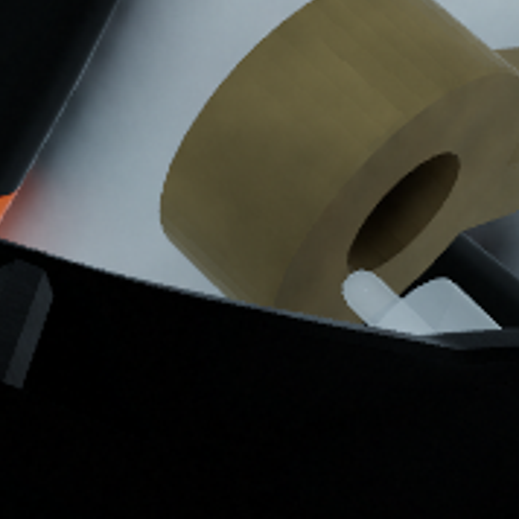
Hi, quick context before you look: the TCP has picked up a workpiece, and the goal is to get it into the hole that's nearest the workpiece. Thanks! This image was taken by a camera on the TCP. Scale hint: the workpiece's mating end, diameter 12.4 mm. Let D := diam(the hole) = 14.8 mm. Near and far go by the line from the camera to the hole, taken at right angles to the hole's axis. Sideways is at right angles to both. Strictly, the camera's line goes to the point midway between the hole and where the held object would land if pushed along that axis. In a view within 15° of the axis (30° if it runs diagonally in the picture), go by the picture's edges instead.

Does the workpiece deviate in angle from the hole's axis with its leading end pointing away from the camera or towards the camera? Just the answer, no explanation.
Away
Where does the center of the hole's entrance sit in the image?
(404, 213)
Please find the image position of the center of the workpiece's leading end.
(349, 277)
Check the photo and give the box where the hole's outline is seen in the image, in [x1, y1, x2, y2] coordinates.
[347, 152, 459, 273]
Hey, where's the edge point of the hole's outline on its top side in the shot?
(458, 155)
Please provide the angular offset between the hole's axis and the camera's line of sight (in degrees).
71°
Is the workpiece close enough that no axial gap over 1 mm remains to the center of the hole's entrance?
Yes
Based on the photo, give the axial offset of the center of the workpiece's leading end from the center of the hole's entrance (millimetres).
0.4 mm
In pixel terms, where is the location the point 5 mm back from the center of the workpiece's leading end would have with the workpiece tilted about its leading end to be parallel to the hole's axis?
(386, 312)
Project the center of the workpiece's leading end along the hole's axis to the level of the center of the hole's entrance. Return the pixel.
(346, 274)
